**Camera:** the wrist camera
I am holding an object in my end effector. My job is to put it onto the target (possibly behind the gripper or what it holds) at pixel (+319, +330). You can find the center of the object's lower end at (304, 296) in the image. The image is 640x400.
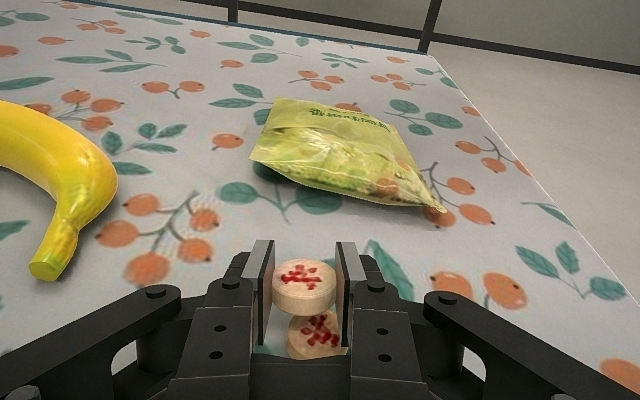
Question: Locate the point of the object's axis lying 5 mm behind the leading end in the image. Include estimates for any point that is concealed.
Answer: (304, 285)
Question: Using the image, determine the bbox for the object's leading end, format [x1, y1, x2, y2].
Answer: [270, 277, 336, 318]
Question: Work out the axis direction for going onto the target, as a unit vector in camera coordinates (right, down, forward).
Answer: [-0.15, 0.81, 0.57]
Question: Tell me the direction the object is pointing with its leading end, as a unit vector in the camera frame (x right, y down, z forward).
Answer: [-0.03, 0.91, 0.41]
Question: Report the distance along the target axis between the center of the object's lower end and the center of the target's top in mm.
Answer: 14.4 mm
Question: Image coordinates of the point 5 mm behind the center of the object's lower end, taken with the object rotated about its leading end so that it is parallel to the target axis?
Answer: (305, 287)
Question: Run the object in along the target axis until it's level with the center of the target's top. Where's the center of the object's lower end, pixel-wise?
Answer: (299, 321)
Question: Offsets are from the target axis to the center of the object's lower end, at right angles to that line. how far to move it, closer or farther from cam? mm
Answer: closer, 2.1 mm
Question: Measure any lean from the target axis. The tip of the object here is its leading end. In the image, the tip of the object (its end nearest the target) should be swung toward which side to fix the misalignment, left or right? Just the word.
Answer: left
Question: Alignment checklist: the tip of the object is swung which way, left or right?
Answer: right
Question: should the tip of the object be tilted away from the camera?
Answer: yes
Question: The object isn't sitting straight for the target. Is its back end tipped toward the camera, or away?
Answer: Away
